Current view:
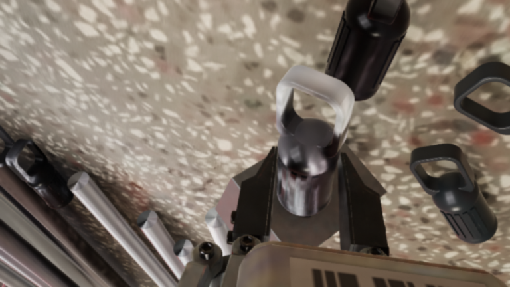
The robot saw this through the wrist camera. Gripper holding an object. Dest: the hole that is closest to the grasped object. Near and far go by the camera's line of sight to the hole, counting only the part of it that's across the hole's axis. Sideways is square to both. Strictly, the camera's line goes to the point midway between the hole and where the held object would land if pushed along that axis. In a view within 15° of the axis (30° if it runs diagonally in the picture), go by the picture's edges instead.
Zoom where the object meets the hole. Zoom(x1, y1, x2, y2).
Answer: zoom(160, 0, 440, 280)
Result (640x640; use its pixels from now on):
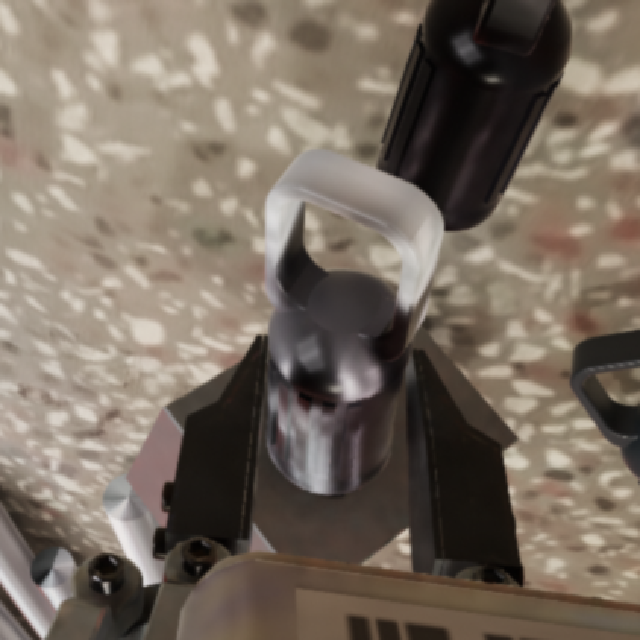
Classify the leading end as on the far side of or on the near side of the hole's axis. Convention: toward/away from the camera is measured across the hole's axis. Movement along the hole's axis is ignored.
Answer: Near side
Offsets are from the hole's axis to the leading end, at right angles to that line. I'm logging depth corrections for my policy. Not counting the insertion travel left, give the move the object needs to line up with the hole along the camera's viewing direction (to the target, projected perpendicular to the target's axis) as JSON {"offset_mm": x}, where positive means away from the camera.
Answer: {"offset_mm": 8.3}
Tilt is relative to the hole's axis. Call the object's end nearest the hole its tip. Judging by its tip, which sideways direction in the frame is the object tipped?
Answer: Right
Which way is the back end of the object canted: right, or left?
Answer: It's canted left.
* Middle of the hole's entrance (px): (324, 438)
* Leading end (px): (328, 439)
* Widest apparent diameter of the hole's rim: 122 px
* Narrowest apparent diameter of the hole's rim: 103 px
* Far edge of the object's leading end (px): (363, 396)
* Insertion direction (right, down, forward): [-0.27, 0.50, 0.82]
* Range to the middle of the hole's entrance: 24.9 cm
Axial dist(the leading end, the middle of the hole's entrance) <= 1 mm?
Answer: No
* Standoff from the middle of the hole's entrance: 13.6 mm
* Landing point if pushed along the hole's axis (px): (307, 463)
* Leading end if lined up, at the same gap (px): (346, 413)
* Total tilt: 18°
